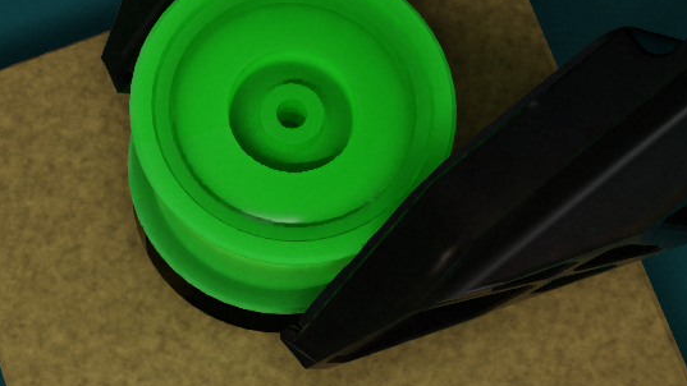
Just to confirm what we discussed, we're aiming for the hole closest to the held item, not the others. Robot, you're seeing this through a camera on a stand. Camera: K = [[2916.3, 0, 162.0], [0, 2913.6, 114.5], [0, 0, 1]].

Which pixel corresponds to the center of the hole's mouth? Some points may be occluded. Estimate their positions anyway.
(285, 185)

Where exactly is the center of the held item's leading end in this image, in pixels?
(281, 166)

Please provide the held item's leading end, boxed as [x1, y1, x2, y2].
[128, 23, 434, 314]

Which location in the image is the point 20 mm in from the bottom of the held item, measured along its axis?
(293, 107)

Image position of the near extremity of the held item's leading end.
(310, 313)

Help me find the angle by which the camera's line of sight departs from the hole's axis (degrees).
21 degrees

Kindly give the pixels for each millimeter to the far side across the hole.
8.3

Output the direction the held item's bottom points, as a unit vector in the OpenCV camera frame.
[-0.02, 0.32, 0.95]

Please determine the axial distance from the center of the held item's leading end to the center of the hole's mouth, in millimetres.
7.5 mm

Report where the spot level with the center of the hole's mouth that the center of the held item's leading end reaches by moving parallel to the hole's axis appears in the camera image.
(286, 189)

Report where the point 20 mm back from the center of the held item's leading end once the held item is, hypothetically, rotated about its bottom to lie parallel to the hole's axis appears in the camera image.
(267, 98)

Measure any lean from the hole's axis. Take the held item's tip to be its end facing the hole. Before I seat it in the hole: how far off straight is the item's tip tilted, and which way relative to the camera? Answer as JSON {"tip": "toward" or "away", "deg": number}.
{"tip": "away", "deg": 4}

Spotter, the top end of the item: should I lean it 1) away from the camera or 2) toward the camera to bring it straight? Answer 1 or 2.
1

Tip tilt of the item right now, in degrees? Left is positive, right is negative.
+7°

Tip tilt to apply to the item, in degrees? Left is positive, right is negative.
-7°

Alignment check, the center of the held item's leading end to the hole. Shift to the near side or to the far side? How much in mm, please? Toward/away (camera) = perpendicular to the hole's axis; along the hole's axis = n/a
Far side, 0.5 mm

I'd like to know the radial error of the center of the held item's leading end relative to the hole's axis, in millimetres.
0.5 mm
